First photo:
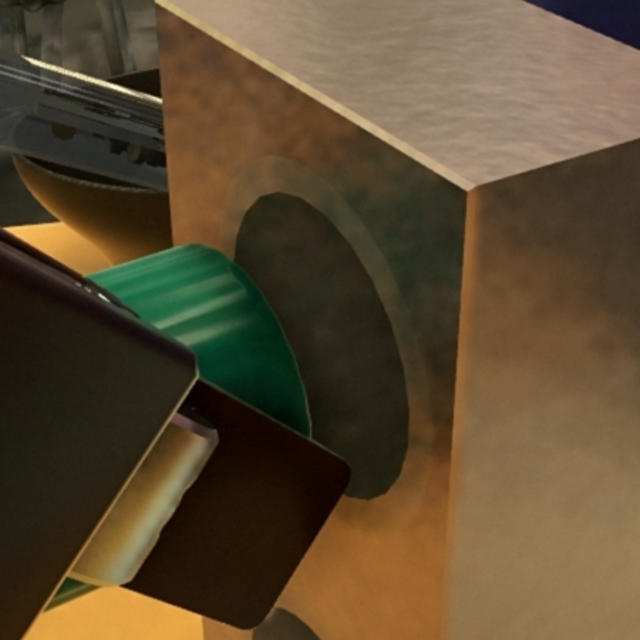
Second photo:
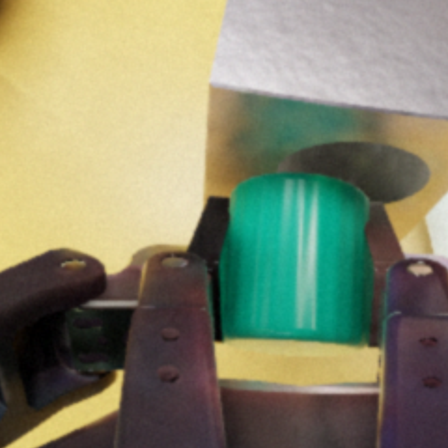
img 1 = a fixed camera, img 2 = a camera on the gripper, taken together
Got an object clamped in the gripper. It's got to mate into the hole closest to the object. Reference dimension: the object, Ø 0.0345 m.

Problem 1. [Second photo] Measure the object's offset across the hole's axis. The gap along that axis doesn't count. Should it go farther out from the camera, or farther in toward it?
Farther in toward the camera, 7 mm.

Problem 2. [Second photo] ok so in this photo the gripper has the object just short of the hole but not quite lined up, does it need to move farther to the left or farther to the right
farther to the right

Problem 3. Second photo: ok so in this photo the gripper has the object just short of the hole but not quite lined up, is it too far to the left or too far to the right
too far to the left

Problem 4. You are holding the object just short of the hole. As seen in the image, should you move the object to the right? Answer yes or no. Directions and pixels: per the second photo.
Yes
